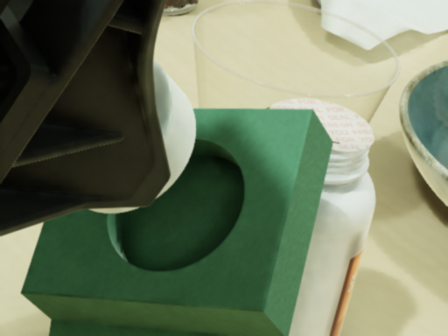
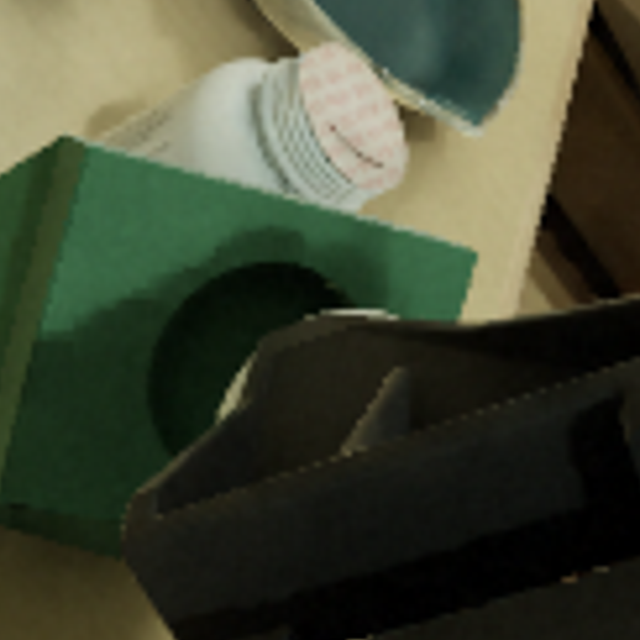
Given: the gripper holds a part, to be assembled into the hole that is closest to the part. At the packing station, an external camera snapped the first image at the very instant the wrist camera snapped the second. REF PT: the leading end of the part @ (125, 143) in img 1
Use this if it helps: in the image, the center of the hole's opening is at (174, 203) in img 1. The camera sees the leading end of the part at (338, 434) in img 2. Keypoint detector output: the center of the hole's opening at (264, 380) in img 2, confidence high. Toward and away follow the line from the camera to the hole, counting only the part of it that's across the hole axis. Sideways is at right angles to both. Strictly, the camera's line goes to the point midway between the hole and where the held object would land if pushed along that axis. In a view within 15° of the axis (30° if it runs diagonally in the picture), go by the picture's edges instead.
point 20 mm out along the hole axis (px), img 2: (301, 410)
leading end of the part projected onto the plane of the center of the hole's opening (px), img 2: (265, 376)
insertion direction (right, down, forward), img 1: [0.37, 0.49, 0.79]

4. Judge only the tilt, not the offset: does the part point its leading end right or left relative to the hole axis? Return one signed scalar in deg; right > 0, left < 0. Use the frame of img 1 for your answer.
2

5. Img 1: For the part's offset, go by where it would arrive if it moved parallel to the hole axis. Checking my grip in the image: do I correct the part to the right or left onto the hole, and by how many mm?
Left, 0.6 mm

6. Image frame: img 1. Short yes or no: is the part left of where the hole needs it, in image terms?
No

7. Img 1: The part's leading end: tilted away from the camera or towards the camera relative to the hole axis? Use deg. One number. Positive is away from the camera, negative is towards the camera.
4

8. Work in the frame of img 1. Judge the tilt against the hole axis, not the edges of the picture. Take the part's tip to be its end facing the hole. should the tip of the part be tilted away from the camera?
no
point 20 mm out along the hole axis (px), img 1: (147, 172)
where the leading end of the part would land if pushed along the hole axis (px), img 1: (175, 201)
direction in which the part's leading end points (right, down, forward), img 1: [0.37, 0.42, 0.83]

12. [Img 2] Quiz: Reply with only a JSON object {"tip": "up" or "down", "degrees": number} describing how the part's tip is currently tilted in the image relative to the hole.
{"tip": "up", "degrees": 4}

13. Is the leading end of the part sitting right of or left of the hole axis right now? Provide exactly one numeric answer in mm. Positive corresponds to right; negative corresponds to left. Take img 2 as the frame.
0.4
